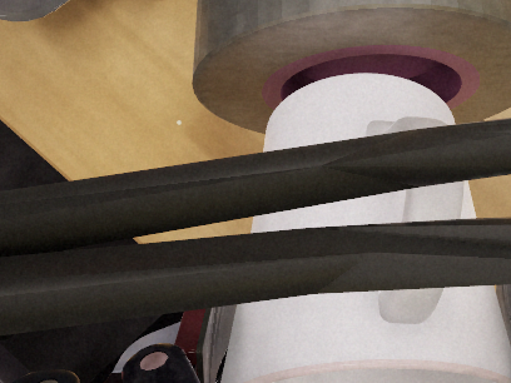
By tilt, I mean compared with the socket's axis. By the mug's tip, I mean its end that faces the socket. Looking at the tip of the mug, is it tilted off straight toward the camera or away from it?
Away

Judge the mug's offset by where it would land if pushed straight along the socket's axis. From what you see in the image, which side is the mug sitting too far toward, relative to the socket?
The left

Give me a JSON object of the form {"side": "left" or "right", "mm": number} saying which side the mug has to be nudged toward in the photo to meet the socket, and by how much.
{"side": "right", "mm": 4.5}

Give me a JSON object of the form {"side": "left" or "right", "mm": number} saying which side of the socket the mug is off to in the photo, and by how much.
{"side": "left", "mm": 4.5}

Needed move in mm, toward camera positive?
-9.3 mm
